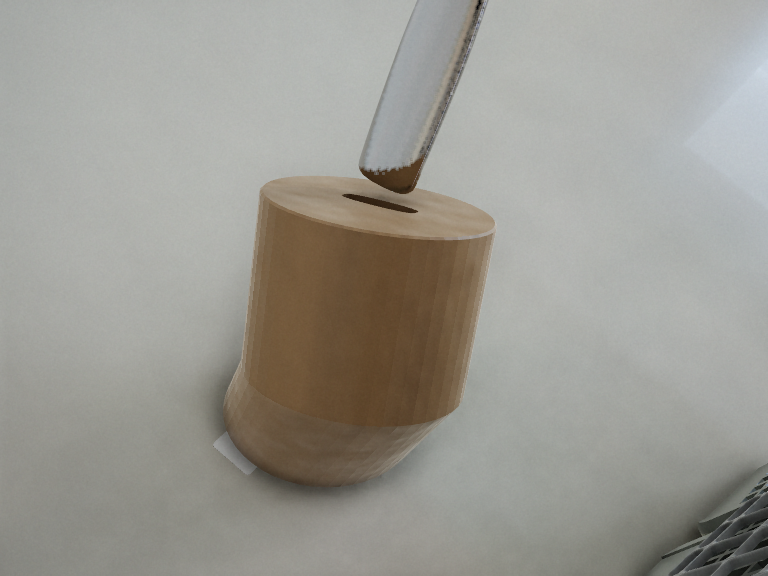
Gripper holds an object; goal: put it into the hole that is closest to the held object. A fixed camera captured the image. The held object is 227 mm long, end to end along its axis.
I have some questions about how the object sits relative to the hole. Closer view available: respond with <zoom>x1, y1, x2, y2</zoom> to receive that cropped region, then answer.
<zoom>240, 0, 590, 350</zoom>
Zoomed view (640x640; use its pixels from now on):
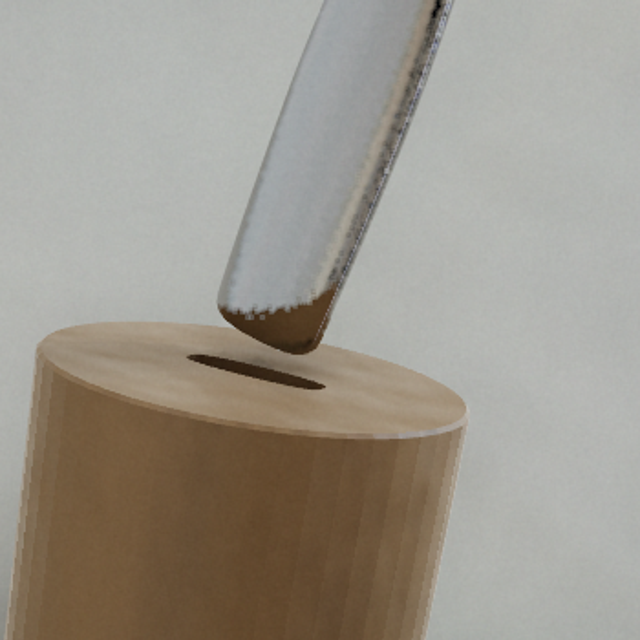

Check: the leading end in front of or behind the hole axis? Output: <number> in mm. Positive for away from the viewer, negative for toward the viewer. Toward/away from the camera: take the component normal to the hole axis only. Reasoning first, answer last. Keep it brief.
Leading end at [261, 336], hole at [255, 371]
Gap along the axis ≈ 3.5 mm
Pushed straight in, it lands at [258, 358]
Its miss has a component of 13.1 px away from the viewer
Scale that way ≈ 1.36 px/mm
Offset = 13.1 / 1.36 = 9.6 mm
Answer: 9.6

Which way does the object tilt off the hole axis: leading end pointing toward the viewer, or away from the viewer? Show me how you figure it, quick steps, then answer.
If it were straight, the object would be seen about 79° from end-on
It's seen about 73° from end-on
Its rear end leans 79 - 73 = 6° toward the viewer, so its leading end points away from the viewer
Answer: Away

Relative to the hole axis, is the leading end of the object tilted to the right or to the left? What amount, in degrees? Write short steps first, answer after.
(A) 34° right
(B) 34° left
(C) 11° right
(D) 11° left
Leading end at [261, 336]
30 mm back along its center line: [330, 153]
If it were straight, that would be at [291, 139]
The difference has a component of 40.2 px to the right
At about 6.76 px/mm, that's 40.2 / 6.76 = 5.9 mm
Its rear end leans asin(5.9 / 30) = 11° that way, so its leading end points to the left
Answer: D

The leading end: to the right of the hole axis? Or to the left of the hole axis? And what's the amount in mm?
0.1 mm right
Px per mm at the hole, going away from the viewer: 1.4
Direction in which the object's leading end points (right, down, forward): [-0.34, 0.85, 0.40]
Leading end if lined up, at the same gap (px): [258, 348]
